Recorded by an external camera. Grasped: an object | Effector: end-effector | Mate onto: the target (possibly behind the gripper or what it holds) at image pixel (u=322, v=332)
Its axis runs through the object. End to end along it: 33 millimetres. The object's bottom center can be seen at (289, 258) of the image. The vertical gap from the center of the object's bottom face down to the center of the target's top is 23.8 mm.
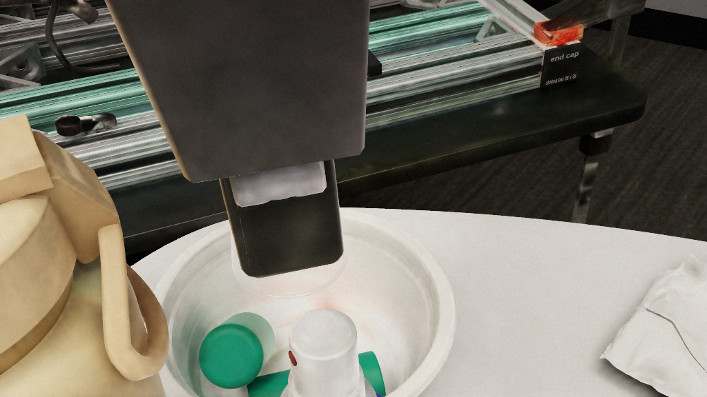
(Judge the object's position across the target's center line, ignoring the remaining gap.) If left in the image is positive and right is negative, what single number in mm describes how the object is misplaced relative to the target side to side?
+6.3 mm
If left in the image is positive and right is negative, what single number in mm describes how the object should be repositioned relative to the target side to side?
-6.3 mm
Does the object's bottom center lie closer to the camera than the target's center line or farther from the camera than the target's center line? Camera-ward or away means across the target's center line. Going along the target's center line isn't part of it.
Farther
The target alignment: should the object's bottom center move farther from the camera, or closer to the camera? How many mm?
3.1 mm closer
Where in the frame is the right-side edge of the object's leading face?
(346, 253)
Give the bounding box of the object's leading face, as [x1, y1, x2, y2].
[231, 222, 347, 300]
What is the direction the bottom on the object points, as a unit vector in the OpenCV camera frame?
[0.02, 0.79, 0.61]
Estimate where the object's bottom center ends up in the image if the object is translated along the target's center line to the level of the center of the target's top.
(297, 326)
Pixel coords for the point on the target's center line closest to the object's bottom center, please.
(316, 264)
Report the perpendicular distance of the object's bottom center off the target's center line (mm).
7.0
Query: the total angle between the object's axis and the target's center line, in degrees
1
